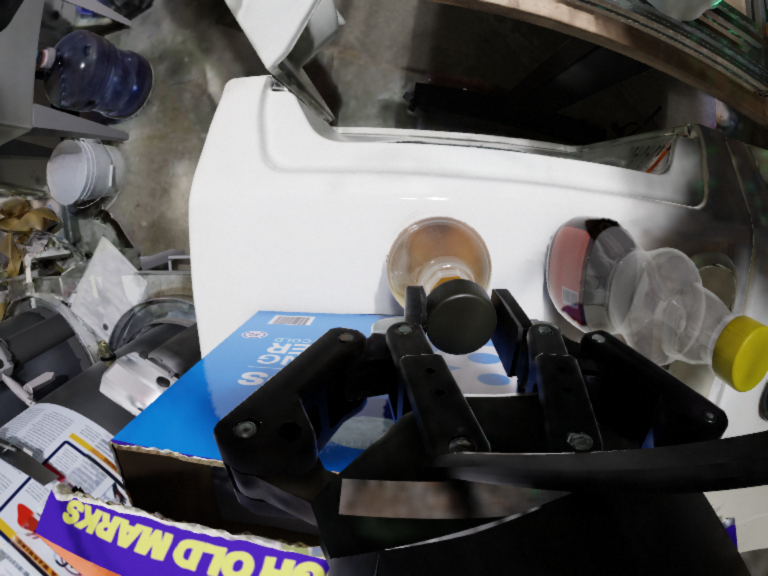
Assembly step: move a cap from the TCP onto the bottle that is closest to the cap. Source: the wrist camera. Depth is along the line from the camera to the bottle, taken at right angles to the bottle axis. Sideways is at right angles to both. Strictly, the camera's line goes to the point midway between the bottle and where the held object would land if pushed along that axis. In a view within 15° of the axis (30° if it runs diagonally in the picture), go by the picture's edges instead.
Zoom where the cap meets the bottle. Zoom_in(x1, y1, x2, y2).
zoom_in(370, 230, 510, 370)
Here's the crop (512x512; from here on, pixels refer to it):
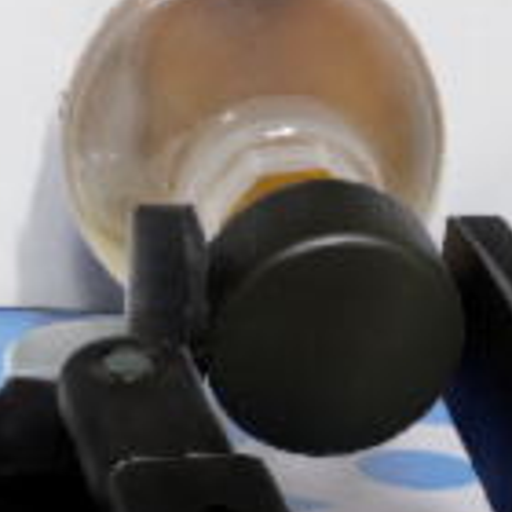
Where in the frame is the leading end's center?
[318, 295]
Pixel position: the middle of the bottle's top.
[298, 248]
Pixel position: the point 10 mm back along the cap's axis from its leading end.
[332, 337]
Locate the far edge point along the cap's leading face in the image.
[359, 394]
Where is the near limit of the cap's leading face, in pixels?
[272, 187]
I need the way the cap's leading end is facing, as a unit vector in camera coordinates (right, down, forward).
[0.01, -0.42, 0.91]
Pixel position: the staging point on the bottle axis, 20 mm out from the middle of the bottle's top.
[317, 293]
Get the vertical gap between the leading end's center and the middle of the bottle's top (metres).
0.020 m
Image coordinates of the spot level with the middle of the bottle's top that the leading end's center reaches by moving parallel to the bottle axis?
[300, 250]
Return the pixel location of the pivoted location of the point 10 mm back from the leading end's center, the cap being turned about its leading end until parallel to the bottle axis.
[329, 322]
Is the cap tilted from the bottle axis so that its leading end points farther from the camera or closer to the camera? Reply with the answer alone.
closer
